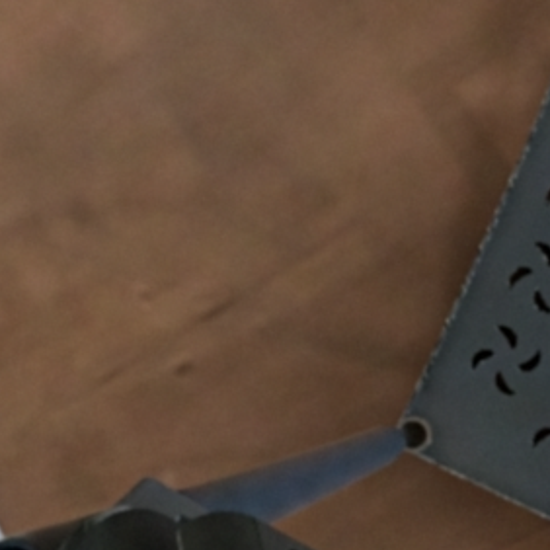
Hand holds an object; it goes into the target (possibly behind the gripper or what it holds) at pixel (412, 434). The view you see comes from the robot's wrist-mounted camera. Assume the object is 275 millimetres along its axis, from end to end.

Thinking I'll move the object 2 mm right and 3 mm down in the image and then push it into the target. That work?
No. Swing the object's back end 6 deg down in the image, pivoting on its leading end. Then make that move, and push it straight in.
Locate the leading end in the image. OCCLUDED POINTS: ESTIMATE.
(391, 441)
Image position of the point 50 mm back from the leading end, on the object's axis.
(362, 454)
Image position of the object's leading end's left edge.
(376, 440)
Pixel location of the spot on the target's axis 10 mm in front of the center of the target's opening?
(407, 439)
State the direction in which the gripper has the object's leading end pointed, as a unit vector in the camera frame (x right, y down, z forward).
[0.29, 0.23, 0.93]
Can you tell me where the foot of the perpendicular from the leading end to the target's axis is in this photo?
(396, 449)
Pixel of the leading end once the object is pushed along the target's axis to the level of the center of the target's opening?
(408, 427)
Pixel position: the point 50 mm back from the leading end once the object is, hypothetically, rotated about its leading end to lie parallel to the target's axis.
(359, 468)
